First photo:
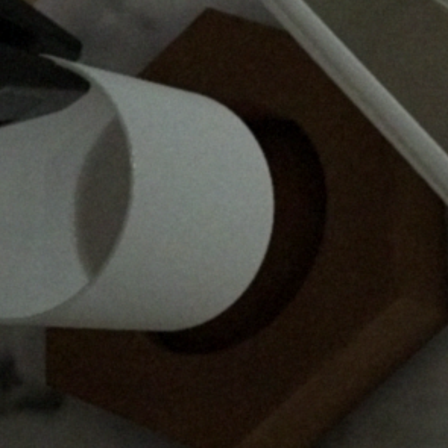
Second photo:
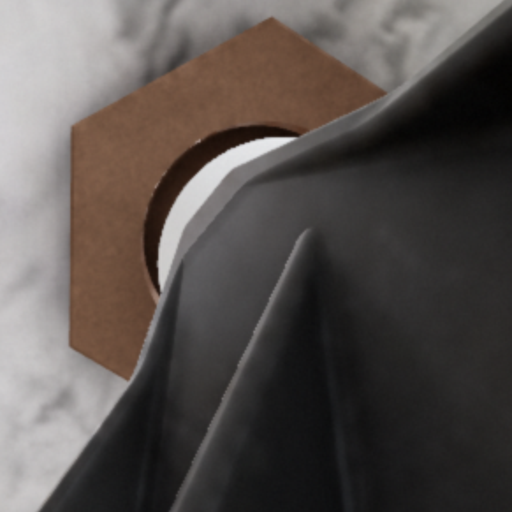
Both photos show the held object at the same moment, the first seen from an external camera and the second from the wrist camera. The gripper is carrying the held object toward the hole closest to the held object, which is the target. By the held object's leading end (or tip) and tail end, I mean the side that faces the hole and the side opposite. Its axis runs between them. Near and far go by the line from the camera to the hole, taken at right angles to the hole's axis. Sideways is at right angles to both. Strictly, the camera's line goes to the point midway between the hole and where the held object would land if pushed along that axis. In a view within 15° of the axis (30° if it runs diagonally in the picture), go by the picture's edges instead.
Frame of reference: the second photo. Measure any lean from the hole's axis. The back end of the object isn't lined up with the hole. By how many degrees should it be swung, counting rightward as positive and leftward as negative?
-12°
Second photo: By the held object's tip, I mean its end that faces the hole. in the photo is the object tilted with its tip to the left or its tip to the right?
left
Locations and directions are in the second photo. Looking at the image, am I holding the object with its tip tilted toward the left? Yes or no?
Yes
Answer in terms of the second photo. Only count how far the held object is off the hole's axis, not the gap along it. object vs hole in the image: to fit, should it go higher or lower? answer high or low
high
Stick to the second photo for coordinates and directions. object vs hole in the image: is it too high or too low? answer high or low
low
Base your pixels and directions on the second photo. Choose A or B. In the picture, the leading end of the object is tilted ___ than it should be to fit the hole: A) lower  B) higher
B
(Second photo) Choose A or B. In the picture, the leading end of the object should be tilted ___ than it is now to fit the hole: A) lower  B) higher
A
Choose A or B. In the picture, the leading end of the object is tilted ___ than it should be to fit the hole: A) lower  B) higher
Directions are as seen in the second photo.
B
